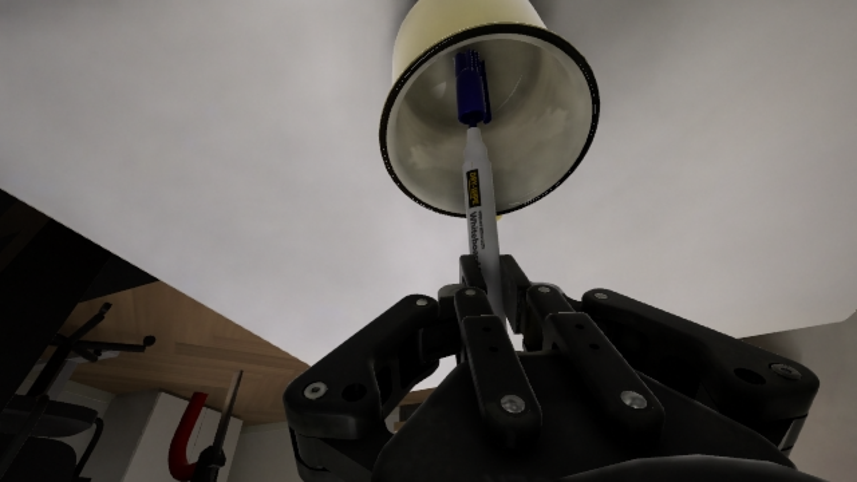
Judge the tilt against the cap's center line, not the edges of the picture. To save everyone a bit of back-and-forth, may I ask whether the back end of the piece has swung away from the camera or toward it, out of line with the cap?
Toward
